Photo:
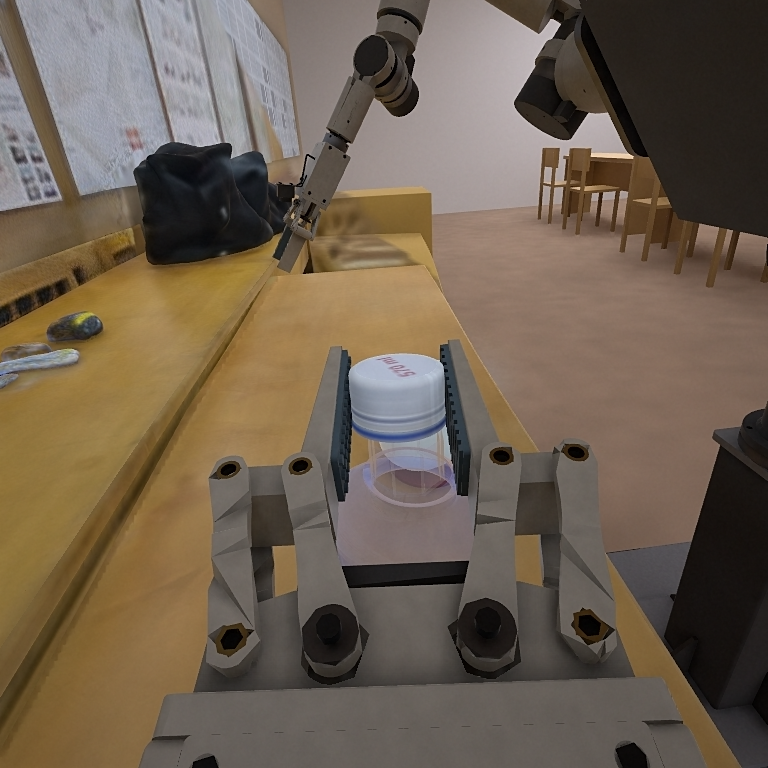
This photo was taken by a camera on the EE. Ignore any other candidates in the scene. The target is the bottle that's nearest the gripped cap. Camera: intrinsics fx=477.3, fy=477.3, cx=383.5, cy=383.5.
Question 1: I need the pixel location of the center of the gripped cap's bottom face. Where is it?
(399, 421)
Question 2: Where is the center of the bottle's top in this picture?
(404, 434)
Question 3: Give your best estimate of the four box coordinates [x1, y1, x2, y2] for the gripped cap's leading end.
[352, 403, 446, 443]
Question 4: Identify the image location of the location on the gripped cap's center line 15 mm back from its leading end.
(396, 382)
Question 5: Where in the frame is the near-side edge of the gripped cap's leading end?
(400, 443)
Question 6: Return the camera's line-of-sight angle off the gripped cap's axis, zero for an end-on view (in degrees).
65°
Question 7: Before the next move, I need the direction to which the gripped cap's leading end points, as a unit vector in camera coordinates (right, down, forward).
[0.07, 0.94, 0.35]
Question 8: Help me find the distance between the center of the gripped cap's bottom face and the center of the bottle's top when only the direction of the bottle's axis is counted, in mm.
3.7 mm
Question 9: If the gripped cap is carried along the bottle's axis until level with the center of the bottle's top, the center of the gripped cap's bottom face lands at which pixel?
(399, 430)
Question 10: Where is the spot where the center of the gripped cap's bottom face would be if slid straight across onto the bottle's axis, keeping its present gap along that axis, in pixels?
(404, 425)
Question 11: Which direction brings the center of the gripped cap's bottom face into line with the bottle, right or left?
Right
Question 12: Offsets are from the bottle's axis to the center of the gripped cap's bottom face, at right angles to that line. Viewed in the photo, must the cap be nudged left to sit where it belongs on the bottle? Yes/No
No
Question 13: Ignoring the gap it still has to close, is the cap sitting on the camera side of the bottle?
No
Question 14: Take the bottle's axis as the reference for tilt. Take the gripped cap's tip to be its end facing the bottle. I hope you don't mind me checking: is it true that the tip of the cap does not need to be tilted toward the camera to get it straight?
Yes
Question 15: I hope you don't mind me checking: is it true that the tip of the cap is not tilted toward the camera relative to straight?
No
